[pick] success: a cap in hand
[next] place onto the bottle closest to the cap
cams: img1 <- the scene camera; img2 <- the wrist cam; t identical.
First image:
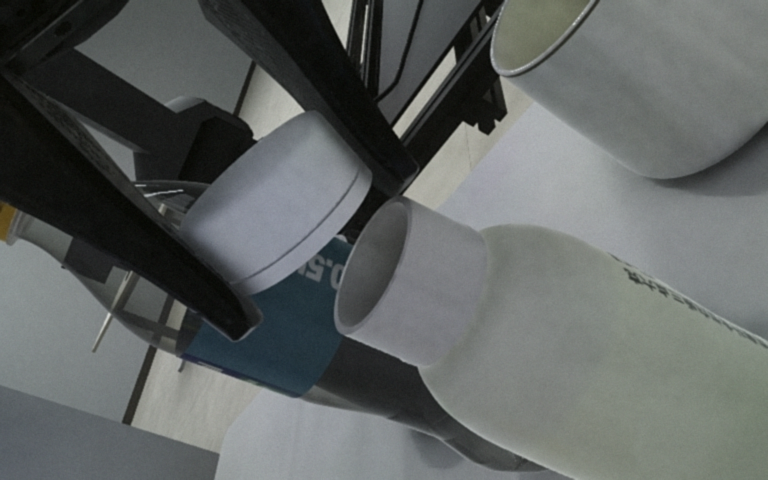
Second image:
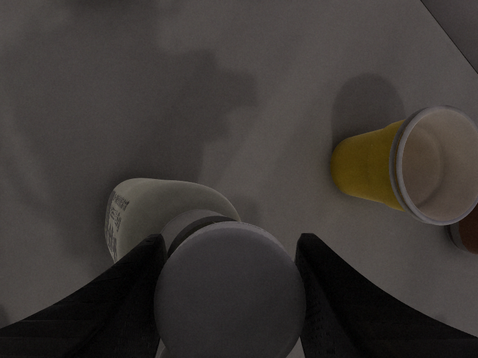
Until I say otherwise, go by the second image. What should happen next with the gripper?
Swing the cap's rear end 21.9° right and 3.0° toward the bottom of the picture, pivoting on its leading end. Move the cap 2.7 mm toward the top of the picture. Then guide it straight on.
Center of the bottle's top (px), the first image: (370, 263)
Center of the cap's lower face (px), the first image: (301, 228)
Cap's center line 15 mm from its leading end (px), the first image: (253, 177)
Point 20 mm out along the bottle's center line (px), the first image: (289, 226)
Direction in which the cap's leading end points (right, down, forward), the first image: [0.61, 0.70, 0.36]
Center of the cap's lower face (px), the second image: (231, 288)
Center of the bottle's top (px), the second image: (214, 266)
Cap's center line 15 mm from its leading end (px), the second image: (230, 303)
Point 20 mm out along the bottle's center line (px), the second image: (237, 282)
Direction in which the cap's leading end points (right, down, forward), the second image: [0.00, 0.03, 1.00]
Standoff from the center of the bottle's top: 16.8 mm
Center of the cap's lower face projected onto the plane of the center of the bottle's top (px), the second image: (213, 274)
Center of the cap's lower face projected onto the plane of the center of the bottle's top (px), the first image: (368, 259)
